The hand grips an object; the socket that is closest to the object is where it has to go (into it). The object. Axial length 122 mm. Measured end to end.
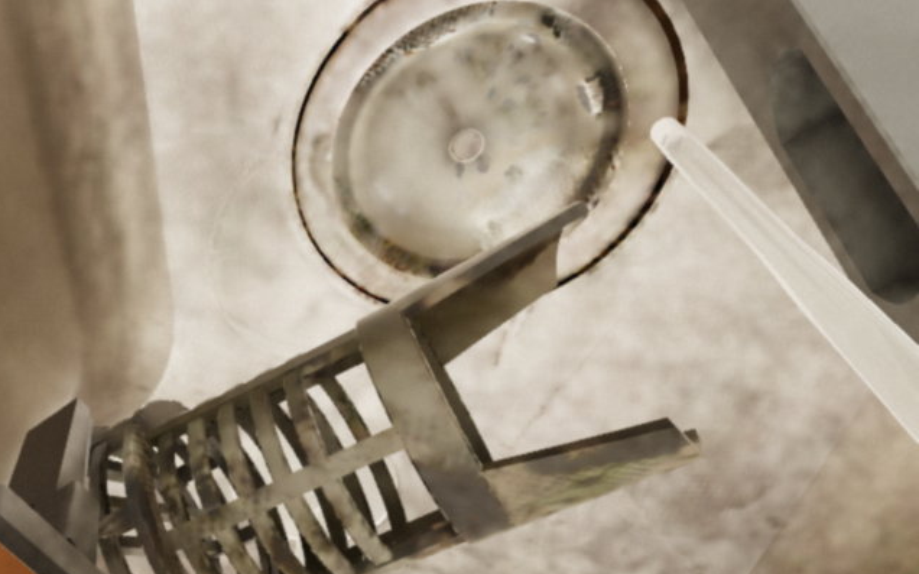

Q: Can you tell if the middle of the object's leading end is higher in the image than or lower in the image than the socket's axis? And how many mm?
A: Lower, 12 mm
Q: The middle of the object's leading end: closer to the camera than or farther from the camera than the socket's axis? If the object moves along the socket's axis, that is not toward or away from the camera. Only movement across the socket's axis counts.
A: Closer
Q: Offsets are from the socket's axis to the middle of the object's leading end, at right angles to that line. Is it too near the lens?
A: Yes
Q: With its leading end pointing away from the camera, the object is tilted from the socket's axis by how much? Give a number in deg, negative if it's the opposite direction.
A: 8
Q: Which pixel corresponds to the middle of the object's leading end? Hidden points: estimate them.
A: (644, 323)
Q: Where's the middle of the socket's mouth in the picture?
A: (838, 177)
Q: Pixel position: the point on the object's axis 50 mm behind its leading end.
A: (394, 438)
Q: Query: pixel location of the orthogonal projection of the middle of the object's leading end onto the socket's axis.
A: (613, 272)
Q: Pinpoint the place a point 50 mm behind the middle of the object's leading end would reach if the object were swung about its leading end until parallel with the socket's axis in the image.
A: (392, 418)
